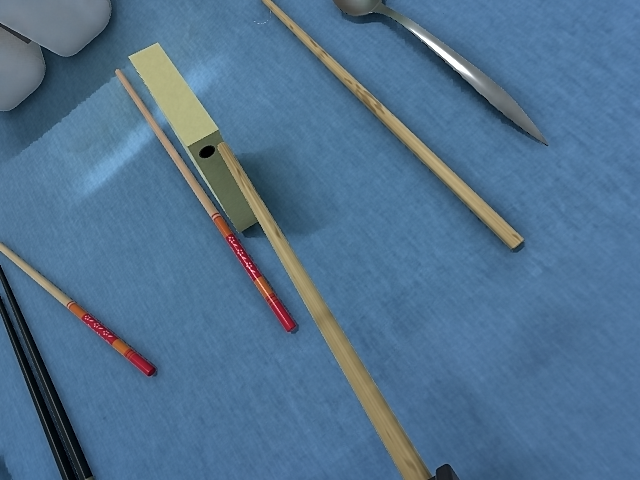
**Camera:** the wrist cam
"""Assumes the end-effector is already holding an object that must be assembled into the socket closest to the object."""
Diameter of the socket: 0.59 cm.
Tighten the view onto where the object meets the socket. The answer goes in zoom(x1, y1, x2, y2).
zoom(160, 80, 300, 220)
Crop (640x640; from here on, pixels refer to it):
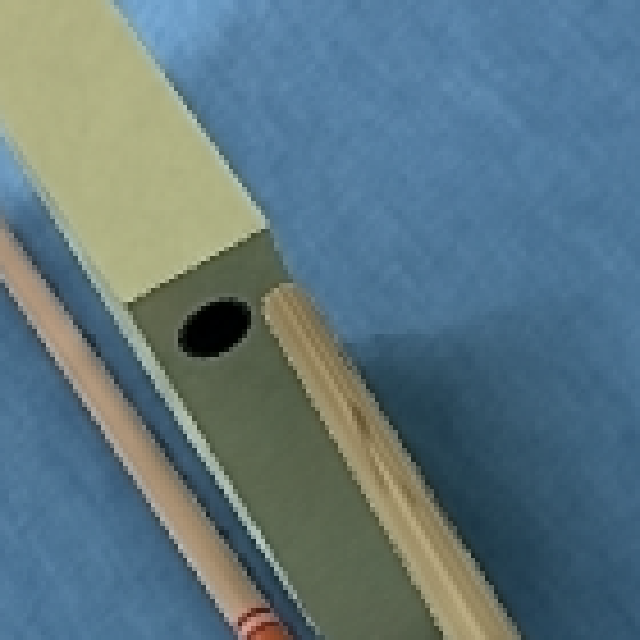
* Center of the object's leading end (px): (282, 297)
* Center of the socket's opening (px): (215, 329)
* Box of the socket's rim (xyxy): [184, 303, 246, 353]
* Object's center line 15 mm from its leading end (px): (361, 432)
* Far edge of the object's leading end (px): (290, 311)
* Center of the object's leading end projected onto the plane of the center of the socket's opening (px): (237, 232)
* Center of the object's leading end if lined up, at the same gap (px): (258, 392)
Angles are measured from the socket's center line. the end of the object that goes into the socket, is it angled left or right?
right
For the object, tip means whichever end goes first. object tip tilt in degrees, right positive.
4
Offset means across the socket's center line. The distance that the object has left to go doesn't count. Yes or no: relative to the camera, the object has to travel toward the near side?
No
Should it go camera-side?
No.
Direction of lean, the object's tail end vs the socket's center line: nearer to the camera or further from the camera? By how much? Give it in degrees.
Nearer, 2°
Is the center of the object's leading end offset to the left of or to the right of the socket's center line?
Right
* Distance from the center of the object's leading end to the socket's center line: 10.9 mm
